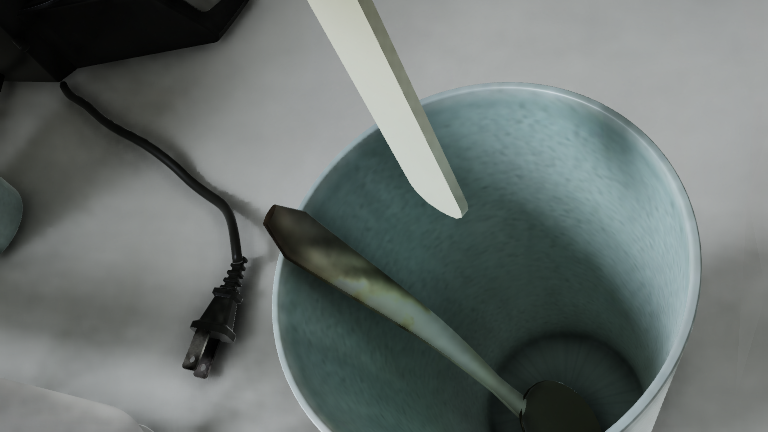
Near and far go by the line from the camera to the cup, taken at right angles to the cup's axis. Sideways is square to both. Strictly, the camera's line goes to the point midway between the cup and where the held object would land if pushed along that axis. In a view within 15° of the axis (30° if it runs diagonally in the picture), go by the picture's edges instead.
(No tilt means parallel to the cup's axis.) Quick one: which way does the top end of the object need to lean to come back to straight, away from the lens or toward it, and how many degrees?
Toward the lens, 2.8°
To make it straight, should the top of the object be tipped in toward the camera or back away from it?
It should be tipped 2.8 degrees in toward the camera.
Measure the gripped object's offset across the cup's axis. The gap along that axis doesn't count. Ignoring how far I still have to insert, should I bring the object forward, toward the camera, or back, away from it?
I should bring it forward.
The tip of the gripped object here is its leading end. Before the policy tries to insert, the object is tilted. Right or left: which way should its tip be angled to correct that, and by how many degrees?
Right, 3.0 degrees
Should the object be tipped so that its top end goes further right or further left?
left
